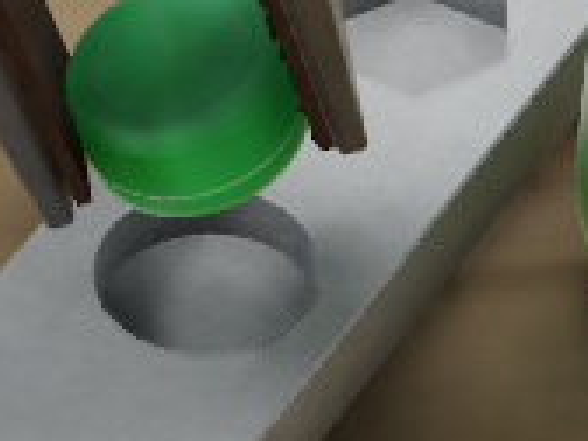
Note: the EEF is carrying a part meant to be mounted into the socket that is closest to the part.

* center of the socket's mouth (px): (206, 269)
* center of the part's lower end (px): (201, 131)
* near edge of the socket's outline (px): (209, 353)
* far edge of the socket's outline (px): (202, 187)
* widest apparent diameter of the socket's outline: 226 px
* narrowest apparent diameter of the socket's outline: 165 px
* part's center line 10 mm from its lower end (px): (181, 81)
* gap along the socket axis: 29 mm
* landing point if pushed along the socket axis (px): (208, 283)
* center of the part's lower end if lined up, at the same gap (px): (199, 117)
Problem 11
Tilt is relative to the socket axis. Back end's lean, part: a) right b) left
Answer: b
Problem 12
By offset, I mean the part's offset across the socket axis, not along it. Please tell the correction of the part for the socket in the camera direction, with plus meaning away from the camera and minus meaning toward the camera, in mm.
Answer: +3 mm
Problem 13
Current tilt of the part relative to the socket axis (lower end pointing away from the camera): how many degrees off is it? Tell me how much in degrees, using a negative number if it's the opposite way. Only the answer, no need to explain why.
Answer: 2
